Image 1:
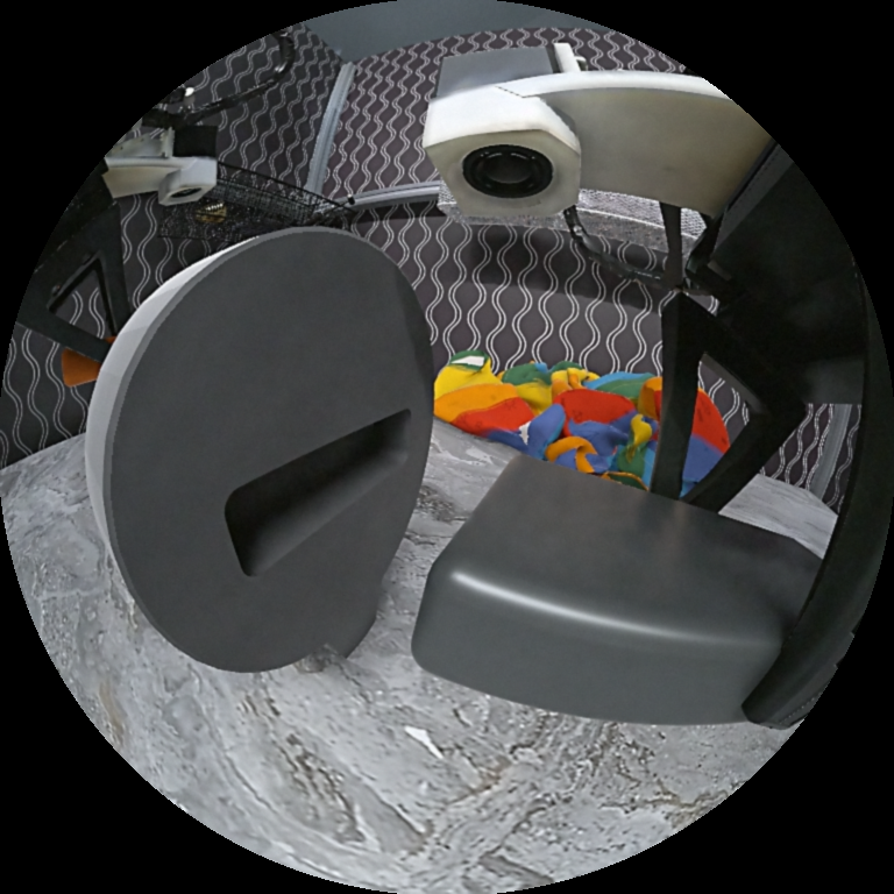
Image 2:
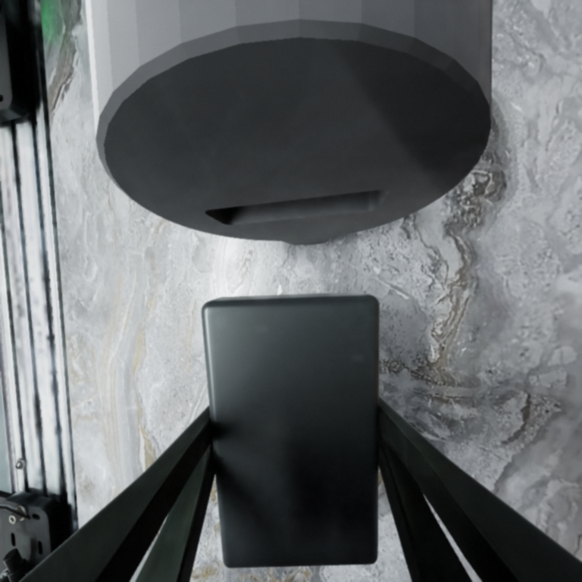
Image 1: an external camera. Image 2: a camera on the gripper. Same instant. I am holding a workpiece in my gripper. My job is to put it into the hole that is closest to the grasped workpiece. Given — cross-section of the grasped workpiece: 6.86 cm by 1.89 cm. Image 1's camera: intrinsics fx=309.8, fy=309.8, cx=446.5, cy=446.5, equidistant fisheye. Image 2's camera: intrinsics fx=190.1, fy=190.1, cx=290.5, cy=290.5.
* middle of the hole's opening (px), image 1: (346, 473)
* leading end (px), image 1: (480, 517)
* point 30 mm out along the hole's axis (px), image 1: (461, 508)
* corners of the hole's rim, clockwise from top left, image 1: (219, 497), (412, 406), (408, 460), (247, 584)
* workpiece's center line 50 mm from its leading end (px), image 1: (693, 578)
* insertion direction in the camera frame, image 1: [-0.93, -0.22, 0.29]
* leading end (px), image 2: (289, 295)
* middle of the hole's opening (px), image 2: (292, 210)
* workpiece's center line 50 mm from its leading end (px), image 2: (294, 408)
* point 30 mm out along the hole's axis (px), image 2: (294, 284)
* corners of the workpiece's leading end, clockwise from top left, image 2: (199, 302), (217, 296), (362, 290), (379, 295)
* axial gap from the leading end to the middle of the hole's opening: 34.7 mm
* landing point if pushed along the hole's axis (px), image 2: (286, 211)
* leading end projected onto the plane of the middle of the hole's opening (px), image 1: (341, 474)
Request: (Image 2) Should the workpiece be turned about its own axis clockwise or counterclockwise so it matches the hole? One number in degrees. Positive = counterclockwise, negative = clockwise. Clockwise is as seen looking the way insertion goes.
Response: +10.4
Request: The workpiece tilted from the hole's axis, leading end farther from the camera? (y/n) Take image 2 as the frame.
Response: no
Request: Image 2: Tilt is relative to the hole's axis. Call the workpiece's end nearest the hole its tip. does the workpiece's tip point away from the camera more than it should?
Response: no
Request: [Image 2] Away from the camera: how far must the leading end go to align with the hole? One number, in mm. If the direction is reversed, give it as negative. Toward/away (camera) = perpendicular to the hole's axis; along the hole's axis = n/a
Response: +0.1
